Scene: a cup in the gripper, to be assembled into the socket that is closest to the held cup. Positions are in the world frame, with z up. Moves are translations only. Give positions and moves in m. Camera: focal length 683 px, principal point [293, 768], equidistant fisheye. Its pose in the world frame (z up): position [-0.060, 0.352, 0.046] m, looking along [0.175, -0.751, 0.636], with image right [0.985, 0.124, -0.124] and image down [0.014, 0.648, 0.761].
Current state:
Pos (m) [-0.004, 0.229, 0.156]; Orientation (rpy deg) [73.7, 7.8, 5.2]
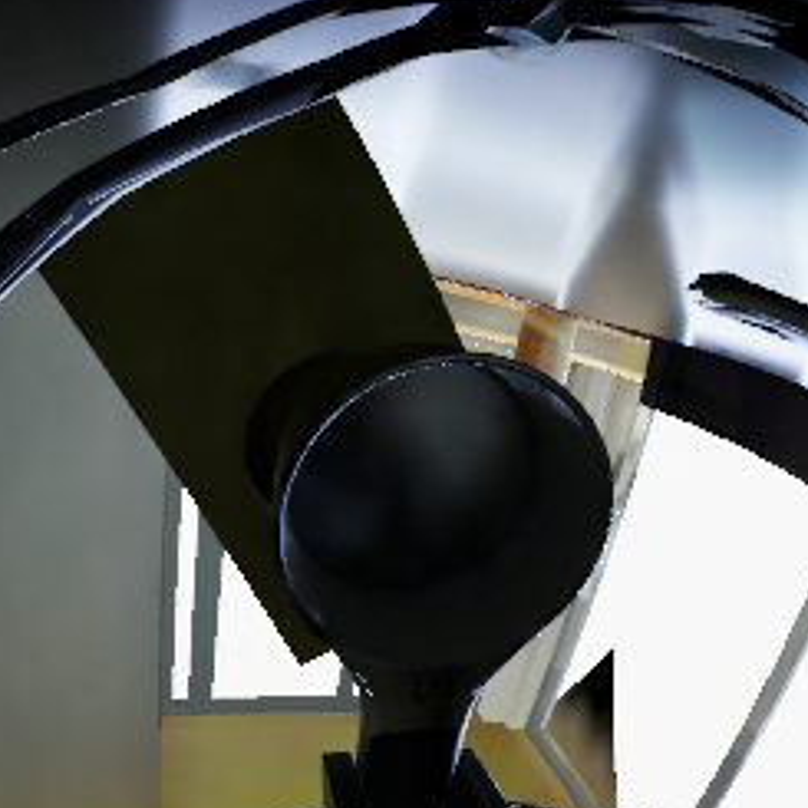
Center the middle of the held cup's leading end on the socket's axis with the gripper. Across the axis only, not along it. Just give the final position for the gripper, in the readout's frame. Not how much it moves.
[-0.002, 0.229, 0.168]
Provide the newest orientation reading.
[73.7, 7.8, 5.2]
